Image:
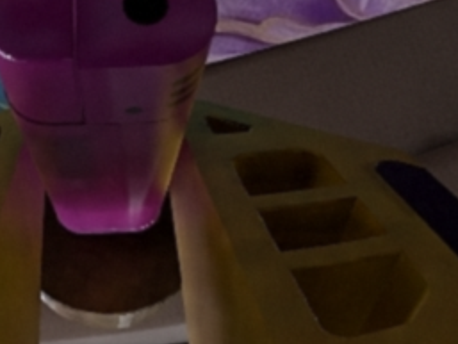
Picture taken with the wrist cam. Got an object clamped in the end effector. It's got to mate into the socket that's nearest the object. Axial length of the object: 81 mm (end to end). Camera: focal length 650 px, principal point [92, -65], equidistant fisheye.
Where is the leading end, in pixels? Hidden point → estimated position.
[108, 207]
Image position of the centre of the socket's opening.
[108, 209]
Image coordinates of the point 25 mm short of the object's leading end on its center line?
[106, 176]
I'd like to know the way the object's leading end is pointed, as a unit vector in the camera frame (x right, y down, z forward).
[0.03, 0.58, 0.81]
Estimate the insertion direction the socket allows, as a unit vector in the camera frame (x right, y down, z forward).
[0.03, 0.63, 0.78]
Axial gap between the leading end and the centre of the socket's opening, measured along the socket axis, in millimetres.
Hard to tell when looking along the axis: about 0 to 12 mm. A side view would settle it.
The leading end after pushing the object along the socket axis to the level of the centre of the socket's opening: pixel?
[108, 211]
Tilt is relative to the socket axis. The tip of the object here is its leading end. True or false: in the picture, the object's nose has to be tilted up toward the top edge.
False
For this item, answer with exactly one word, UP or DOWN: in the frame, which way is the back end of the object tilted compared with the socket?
DOWN
